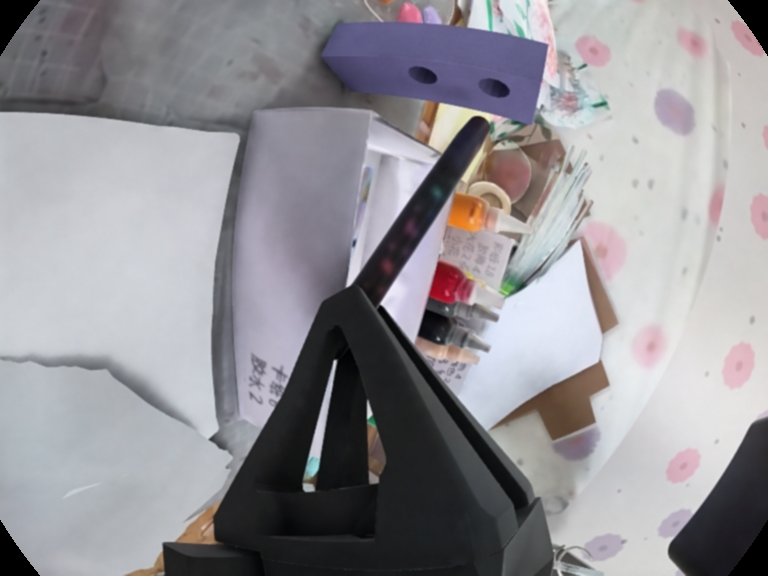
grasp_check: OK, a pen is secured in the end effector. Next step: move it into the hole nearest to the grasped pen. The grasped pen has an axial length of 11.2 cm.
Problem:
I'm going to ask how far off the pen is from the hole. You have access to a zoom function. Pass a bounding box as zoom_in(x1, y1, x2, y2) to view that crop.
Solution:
zoom_in(380, 60, 570, 250)
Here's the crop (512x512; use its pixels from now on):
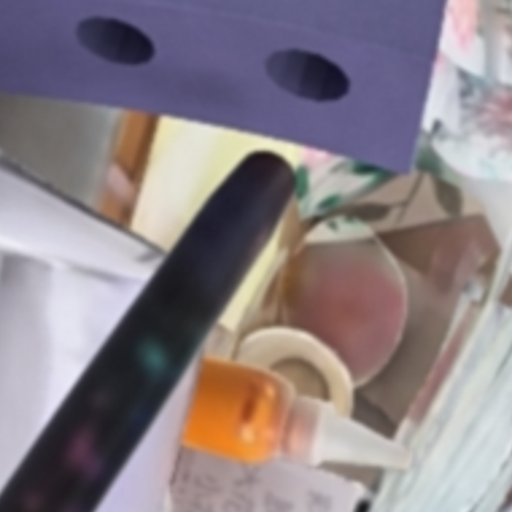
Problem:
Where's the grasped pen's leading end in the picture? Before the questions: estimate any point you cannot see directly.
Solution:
(275, 165)
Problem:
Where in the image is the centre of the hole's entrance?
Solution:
(307, 76)
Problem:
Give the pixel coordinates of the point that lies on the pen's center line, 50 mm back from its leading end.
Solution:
(115, 400)
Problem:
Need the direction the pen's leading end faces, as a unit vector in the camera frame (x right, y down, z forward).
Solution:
[0.55, -0.83, 0.10]
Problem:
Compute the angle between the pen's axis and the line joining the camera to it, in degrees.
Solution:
48°
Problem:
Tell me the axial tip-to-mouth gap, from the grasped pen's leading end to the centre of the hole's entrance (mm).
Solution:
17 mm
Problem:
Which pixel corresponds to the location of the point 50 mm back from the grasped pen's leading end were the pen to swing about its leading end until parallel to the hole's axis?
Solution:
(183, 458)
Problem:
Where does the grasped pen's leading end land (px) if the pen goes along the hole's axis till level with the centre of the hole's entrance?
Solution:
(299, 85)
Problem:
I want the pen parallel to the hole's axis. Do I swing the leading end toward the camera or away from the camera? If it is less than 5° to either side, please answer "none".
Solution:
Toward
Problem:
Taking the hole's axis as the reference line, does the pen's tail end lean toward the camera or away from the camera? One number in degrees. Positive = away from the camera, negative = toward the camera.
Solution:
-15
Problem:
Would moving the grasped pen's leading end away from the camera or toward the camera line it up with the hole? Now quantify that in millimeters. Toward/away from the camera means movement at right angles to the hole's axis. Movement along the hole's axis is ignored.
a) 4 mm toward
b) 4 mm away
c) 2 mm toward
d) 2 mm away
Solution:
a
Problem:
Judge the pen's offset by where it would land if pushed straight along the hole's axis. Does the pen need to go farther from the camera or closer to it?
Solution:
Closer to the camera, by 4 mm.
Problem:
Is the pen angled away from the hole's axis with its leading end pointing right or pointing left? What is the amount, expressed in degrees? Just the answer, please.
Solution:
Right, 13°
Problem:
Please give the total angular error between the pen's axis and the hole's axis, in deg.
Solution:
19°
